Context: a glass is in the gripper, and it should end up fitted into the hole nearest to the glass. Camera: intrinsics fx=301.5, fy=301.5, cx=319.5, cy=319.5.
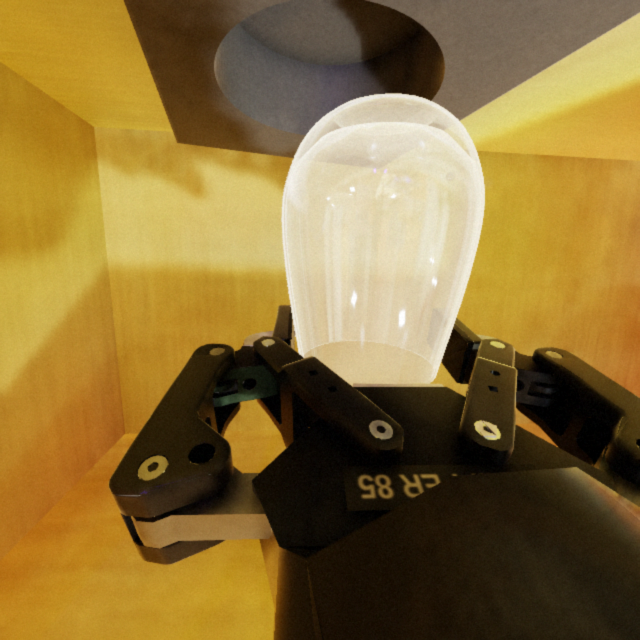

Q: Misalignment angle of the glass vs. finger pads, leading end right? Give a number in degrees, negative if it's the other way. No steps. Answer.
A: 0
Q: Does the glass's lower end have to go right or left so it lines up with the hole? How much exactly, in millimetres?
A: left, 23.3 mm
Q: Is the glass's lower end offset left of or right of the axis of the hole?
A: right
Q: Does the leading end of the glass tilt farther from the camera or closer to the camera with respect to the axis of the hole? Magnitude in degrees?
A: closer, 4°
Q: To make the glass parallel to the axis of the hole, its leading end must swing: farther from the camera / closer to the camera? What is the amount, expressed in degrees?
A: farther, 4°
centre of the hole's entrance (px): [328, 91]
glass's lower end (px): [384, 118]
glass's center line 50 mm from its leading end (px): [375, 243]
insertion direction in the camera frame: [0.02, -0.98, -0.18]
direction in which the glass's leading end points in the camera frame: [0.03, -0.97, -0.25]
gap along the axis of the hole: 10.8 mm
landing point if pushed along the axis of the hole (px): [385, 88]
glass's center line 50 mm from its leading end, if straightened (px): [377, 243]
